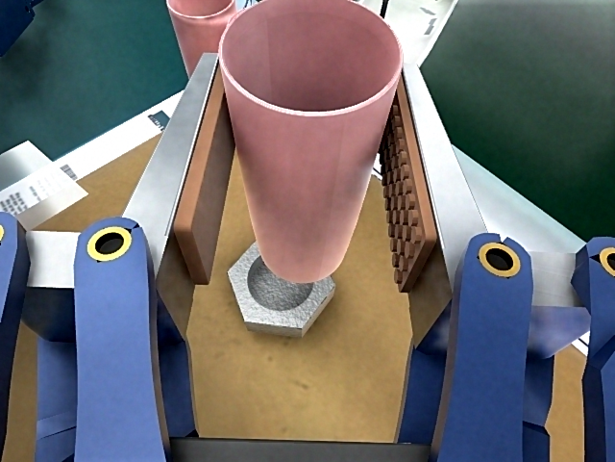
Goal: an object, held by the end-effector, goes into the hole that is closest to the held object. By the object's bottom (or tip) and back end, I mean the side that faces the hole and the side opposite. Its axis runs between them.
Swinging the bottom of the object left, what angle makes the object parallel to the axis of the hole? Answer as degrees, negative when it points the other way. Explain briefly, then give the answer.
Bottom at (302, 243)
50 mm back along its center line: (305, 169)
If it were straight, that would be at (304, 168)
The difference has a component of 1.2 px right
At about 3.31 px/mm, that's 1.2 / 3.31 = 0.4 mm
Its back end leans asin(0.4 / 50) = 0° that way
Final answer: 0

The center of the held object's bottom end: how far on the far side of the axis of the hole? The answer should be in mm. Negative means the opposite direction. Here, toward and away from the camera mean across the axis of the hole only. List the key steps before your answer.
Bottom at (302, 243), hole at (280, 278)
Gap along the axis ≈ 63.5 mm
Pushed straight in, it lands at (301, 294)
Its miss has a component of 17.4 px toward the camera
Scale that way ≈ 1.69 px/mm
Offset = 17.4 / 1.69 = 10.3 mm
Final answer: -10.3

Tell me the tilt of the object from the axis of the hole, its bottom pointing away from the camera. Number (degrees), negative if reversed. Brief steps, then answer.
If it were straight, the object would be seen about 27° from end-on
It's seen about 26° from end-on
Its back end leans 27 - 26 = 1° toward the camera, so its bottom points away from the camera
Final answer: 1
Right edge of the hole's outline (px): (314, 276)
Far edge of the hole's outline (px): (279, 248)
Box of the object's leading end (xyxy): [258, 205, 345, 284]
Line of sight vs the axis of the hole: 22 deg
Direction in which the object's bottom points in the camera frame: [-0.03, 0.47, 0.88]
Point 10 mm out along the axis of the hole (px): (280, 271)
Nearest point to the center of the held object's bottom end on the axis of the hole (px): (275, 222)
